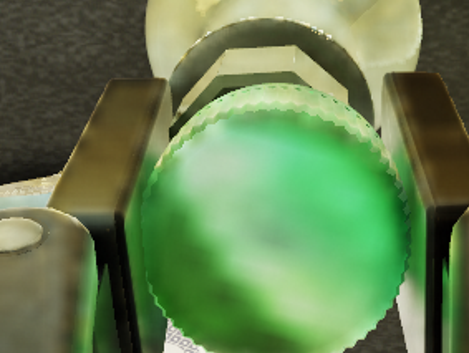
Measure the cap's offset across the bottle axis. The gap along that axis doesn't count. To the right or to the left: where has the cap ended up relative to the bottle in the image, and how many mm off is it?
To the right, 2.4 mm
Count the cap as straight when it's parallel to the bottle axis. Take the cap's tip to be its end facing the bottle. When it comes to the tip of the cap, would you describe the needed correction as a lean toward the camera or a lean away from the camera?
Toward
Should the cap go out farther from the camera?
No
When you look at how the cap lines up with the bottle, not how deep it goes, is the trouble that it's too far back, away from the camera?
Yes
